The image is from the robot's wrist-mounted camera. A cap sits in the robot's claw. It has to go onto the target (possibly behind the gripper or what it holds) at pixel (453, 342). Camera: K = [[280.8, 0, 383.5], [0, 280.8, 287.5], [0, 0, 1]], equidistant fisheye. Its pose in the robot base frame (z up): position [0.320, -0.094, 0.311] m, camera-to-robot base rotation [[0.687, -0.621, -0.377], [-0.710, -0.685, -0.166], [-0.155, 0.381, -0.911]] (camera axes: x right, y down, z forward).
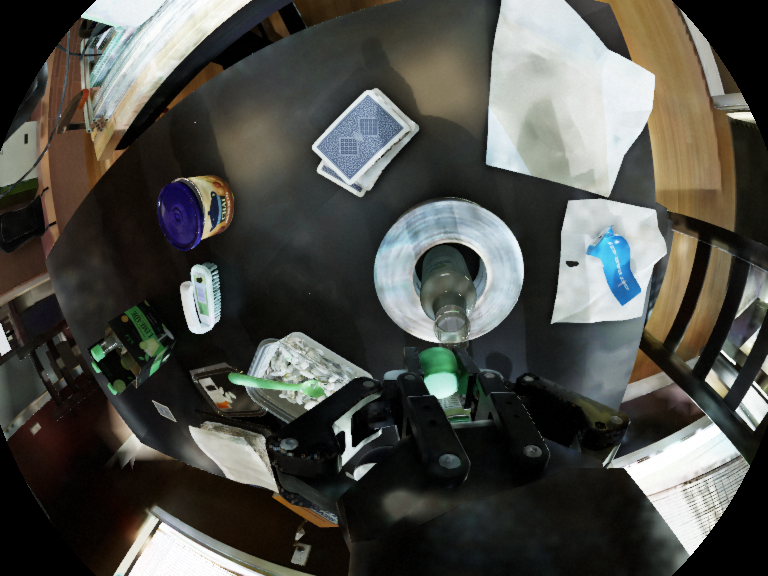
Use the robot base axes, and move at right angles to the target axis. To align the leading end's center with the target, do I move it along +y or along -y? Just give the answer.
-y
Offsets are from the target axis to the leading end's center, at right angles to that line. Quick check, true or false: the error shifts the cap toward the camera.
False
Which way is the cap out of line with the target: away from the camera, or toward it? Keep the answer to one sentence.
It is out of line away from the camera.
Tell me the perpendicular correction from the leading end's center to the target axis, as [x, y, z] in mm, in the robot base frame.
[11.8, -4.6, 0.0]
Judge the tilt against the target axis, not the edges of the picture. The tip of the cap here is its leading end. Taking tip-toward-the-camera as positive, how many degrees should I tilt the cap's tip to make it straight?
-7.5 degrees
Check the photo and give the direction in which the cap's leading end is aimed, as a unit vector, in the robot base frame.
[-0.03, 0.18, -0.98]
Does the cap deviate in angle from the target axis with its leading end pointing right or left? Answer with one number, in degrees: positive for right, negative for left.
-7.5
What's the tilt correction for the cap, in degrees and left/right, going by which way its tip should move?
7.5° right
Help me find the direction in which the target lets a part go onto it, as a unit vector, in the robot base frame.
[0.00, 0.00, -1.00]
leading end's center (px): (434, 362)
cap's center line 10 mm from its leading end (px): (437, 374)
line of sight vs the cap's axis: 45.2°
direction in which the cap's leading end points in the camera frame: [0.01, -0.48, 0.88]
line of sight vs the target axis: 33.8°
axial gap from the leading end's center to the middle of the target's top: 15 mm
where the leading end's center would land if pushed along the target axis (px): (434, 348)
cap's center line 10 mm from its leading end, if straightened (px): (434, 373)
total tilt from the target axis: 10.6°
